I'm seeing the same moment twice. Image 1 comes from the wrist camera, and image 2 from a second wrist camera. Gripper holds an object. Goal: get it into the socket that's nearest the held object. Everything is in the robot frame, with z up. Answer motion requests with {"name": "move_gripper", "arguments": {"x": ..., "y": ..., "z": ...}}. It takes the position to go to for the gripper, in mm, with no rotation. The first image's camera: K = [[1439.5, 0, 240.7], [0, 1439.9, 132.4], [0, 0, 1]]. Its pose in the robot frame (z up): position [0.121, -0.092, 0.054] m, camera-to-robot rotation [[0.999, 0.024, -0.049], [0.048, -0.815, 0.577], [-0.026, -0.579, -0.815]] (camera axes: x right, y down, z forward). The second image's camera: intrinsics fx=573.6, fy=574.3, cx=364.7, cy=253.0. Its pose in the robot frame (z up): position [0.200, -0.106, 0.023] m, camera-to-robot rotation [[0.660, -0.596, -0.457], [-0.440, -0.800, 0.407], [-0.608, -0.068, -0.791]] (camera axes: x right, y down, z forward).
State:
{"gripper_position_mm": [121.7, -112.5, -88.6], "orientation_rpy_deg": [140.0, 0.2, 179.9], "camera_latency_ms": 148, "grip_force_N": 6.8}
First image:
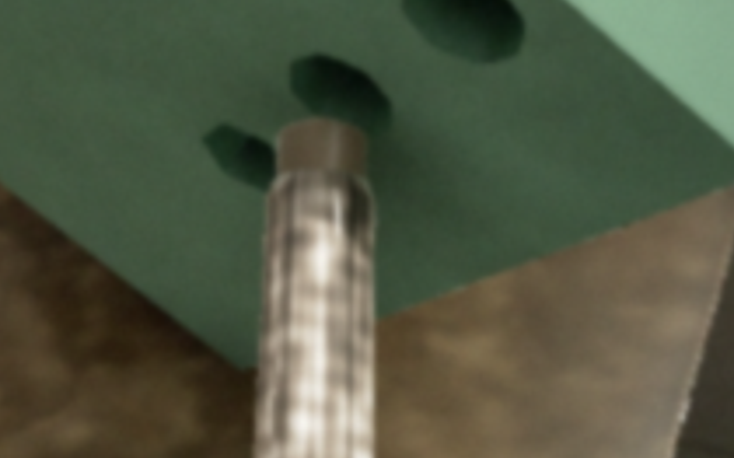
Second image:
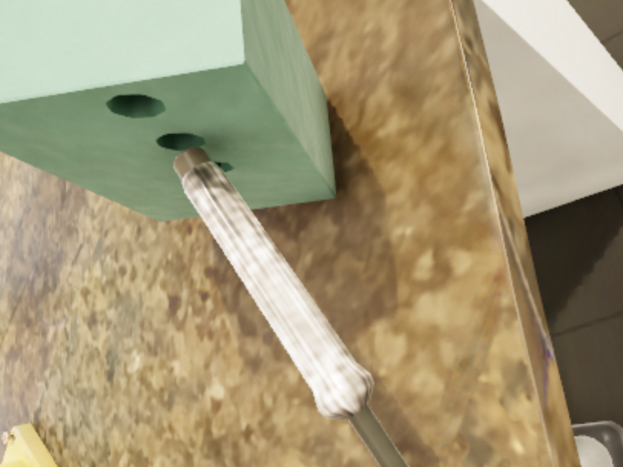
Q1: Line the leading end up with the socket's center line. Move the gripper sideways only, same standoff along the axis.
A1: {"name": "move_gripper", "arguments": {"x": 122.1, "y": -112.7, "z": -86.8}}
